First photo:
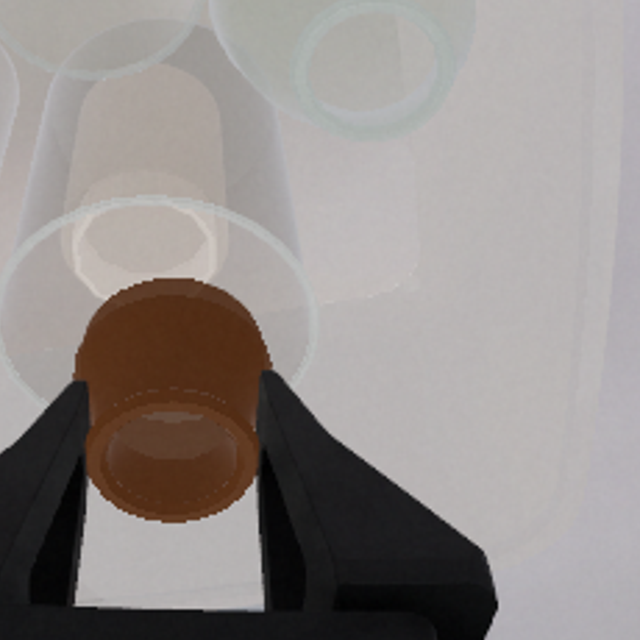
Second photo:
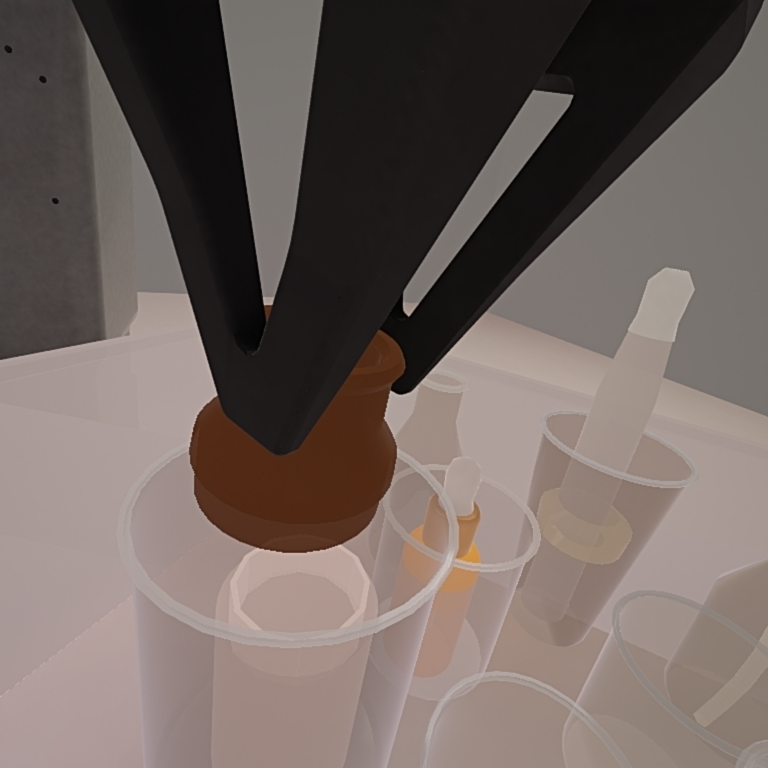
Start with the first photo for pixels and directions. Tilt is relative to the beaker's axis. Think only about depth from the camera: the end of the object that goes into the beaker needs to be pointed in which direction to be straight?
Toward the camera

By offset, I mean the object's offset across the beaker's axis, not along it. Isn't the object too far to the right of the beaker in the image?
Yes

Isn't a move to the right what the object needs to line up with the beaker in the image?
No

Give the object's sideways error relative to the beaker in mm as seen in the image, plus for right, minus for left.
+4.1 mm
